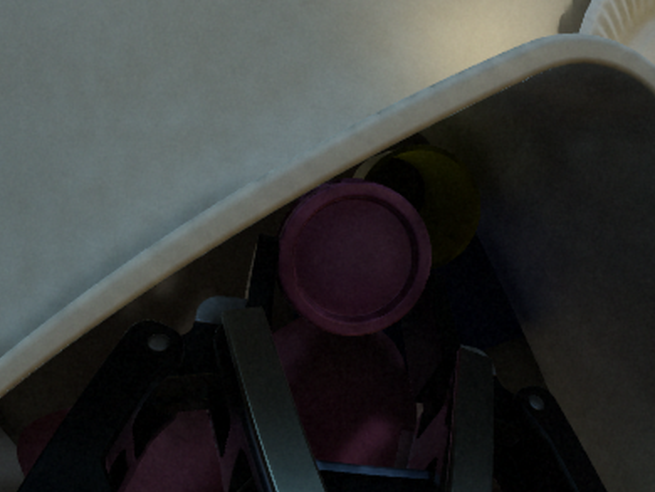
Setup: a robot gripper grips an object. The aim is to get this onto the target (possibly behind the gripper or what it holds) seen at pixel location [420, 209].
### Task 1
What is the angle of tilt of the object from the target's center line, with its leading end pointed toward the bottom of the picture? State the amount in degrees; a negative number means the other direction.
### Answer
5

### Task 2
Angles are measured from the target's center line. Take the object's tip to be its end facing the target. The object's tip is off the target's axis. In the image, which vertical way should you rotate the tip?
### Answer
Up

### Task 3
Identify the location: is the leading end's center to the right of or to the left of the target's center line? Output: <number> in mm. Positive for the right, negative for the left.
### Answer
-26

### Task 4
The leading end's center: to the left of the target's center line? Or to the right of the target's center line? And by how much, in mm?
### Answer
left, 26 mm

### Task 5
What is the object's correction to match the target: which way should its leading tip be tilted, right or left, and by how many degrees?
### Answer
Right, 5 degrees

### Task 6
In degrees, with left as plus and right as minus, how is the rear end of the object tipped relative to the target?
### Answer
-5°

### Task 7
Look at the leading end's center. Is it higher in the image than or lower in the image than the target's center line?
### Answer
lower

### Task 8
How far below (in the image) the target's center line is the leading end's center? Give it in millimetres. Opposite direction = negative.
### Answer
12
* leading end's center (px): [351, 256]
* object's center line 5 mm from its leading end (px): [354, 258]
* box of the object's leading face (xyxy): [272, 178, 424, 331]
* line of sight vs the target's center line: 17°
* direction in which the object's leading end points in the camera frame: [-0.24, -0.21, 0.95]
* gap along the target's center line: 15 mm
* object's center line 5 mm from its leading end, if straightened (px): [353, 259]
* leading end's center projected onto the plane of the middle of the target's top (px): [345, 246]
